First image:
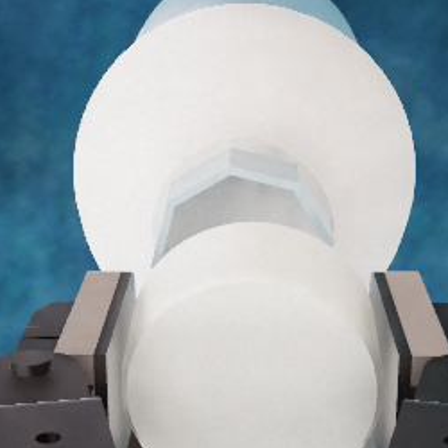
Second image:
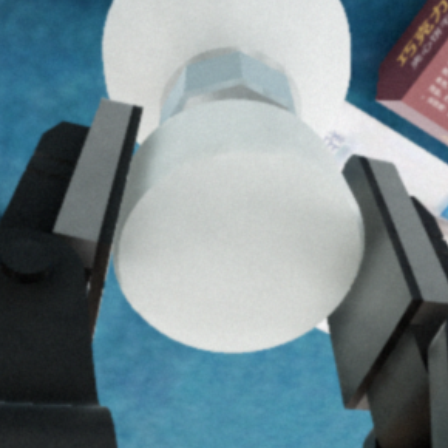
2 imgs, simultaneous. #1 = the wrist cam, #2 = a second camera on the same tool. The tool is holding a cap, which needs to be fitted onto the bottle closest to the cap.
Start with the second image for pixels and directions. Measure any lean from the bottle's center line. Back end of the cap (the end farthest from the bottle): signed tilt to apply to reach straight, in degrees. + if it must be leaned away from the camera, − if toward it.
6°
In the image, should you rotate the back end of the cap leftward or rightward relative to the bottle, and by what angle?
Leftward, 3°
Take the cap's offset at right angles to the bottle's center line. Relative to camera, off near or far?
Near
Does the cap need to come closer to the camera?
No.
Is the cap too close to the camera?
Yes.
